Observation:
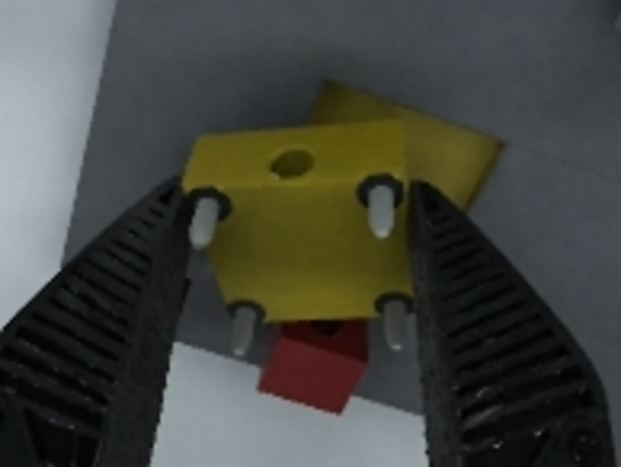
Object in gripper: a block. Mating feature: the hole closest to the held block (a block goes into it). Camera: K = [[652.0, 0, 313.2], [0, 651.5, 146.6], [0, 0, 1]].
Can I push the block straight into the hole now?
No. Tilt the block's back end 12° closer to the camera, pivoting on its leading end. Turn it 27° clockwise, as seen from its back end. Move the block 17 mm right and 1 mm farther from the camera. Then push it straight in.

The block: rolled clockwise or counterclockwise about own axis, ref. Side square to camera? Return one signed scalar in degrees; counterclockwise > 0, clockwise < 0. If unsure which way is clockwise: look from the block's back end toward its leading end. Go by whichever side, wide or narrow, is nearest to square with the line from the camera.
+13

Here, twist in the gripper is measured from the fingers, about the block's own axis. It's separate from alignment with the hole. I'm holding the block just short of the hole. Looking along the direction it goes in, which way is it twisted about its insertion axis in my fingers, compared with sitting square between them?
Counterclockwise

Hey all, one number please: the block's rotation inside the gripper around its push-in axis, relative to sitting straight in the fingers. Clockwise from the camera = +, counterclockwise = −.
-9°

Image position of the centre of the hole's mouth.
(380, 191)

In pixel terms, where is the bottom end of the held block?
(312, 199)

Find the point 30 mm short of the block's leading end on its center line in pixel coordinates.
(303, 298)

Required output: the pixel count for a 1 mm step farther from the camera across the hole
3.4

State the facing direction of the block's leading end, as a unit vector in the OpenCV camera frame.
[0.07, -0.62, 0.78]

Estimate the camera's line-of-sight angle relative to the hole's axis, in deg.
31°

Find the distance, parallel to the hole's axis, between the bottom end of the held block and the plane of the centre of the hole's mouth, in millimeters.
7 mm

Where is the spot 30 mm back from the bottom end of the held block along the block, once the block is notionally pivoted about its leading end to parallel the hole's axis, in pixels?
(303, 276)

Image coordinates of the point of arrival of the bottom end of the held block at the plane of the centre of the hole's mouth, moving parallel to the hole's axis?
(314, 185)
